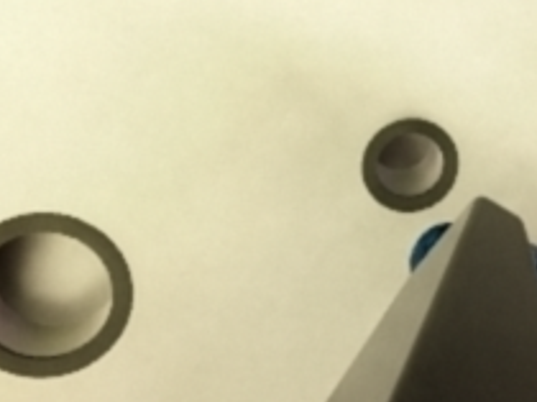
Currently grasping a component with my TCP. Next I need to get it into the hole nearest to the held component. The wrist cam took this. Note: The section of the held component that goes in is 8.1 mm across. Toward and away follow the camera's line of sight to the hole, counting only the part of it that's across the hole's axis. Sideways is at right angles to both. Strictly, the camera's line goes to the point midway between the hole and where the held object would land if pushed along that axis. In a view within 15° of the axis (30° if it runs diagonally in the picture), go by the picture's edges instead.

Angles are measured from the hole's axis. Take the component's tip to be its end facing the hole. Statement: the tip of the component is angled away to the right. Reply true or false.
false

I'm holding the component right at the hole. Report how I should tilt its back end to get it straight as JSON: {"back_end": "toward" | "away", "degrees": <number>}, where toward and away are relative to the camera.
{"back_end": "away", "degrees": 11.0}
